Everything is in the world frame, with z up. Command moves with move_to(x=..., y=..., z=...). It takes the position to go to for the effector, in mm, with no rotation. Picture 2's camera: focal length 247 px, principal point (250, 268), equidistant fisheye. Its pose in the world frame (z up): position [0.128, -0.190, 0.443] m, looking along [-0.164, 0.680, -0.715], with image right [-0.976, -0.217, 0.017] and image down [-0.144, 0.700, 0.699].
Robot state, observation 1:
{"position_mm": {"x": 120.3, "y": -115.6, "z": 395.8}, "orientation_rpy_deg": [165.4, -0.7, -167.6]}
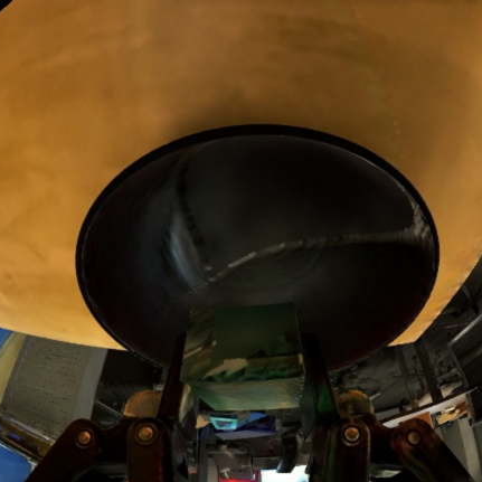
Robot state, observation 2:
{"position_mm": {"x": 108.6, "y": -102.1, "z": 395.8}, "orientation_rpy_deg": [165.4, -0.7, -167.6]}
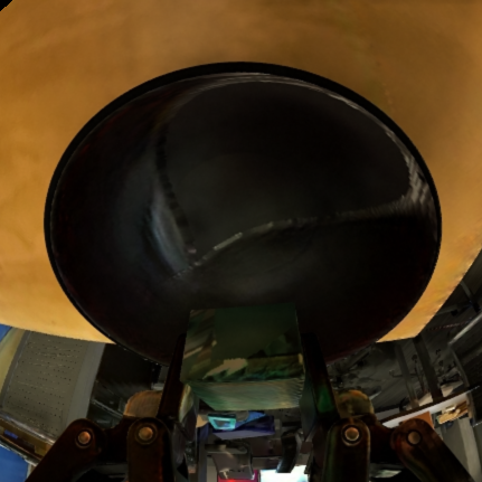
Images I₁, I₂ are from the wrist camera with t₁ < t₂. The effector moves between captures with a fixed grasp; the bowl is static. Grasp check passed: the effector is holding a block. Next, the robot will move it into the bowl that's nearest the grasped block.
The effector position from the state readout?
{"x": 108.6, "y": -102.1, "z": 395.8}
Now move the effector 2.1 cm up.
move_to(x=108.6, y=-102.1, z=416.8)
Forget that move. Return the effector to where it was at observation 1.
move_to(x=120.3, y=-115.6, z=395.8)
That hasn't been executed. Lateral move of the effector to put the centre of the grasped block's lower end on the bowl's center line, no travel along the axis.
move_to(x=113.0, y=-109.9, z=395.8)
